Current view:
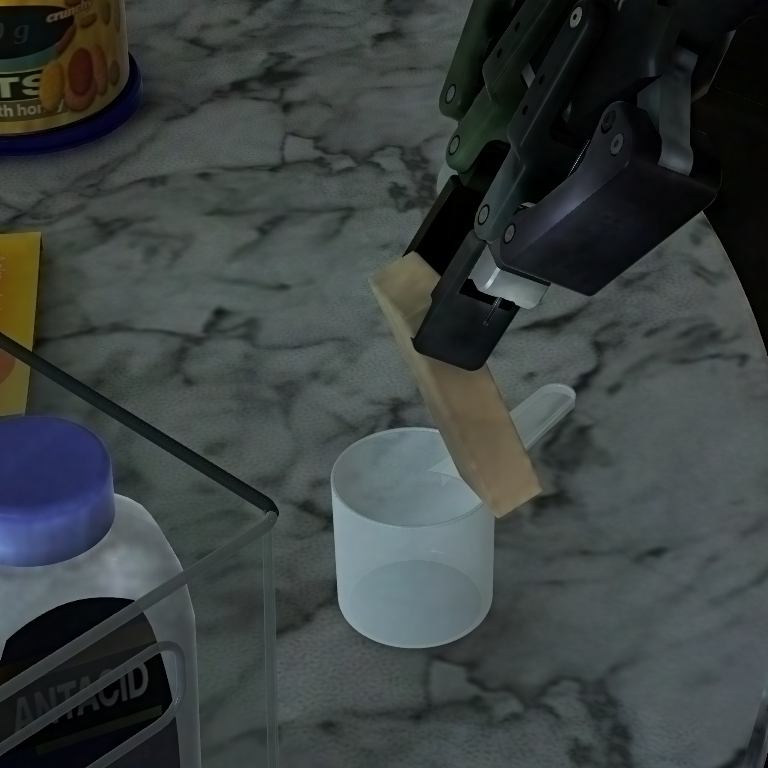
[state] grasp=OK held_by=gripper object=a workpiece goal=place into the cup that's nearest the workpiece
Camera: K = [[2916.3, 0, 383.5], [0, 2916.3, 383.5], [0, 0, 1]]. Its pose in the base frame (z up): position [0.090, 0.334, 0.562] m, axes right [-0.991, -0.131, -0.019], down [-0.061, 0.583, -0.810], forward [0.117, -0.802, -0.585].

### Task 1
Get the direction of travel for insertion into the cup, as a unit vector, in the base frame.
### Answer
[0.00, 0.00, -1.00]
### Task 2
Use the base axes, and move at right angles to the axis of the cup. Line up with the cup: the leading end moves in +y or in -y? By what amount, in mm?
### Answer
-y, 7.1 mm
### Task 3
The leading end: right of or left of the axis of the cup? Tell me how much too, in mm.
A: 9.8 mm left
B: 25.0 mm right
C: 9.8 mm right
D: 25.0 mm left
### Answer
B
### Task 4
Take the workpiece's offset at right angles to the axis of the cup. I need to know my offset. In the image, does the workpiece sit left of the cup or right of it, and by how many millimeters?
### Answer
Right of it, 25.0 mm
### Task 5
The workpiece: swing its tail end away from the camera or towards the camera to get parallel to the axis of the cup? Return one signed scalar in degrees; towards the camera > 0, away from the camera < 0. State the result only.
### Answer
-4
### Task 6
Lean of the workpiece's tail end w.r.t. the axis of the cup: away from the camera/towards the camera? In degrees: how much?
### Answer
Towards, 4°
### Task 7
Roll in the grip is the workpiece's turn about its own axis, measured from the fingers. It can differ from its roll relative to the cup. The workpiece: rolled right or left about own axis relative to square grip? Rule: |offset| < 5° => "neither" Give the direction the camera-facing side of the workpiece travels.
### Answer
Right
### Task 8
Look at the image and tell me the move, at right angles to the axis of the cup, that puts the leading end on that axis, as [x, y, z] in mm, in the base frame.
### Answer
[26.0, -7.1, 0.0]
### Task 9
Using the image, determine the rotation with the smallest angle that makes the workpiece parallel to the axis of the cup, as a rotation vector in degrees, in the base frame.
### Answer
[6, -19, 0]
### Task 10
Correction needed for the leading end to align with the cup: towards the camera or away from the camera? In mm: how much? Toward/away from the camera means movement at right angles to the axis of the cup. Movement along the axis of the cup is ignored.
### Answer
Away, 10.0 mm
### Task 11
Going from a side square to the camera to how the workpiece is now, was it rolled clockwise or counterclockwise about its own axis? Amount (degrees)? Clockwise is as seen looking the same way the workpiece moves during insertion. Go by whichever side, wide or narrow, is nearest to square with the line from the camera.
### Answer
Counterclockwise, 11°
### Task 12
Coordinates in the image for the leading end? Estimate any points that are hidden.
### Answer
(501, 484)
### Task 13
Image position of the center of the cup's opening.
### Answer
(413, 476)
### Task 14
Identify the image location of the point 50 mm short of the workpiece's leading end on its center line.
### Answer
(442, 354)
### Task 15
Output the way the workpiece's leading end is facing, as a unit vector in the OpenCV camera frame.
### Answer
[0.35, 0.72, 0.60]
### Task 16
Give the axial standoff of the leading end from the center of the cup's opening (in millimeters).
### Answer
4.8 mm
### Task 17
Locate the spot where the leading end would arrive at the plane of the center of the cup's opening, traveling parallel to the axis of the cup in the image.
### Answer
(501, 497)
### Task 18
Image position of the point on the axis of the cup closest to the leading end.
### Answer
(412, 462)
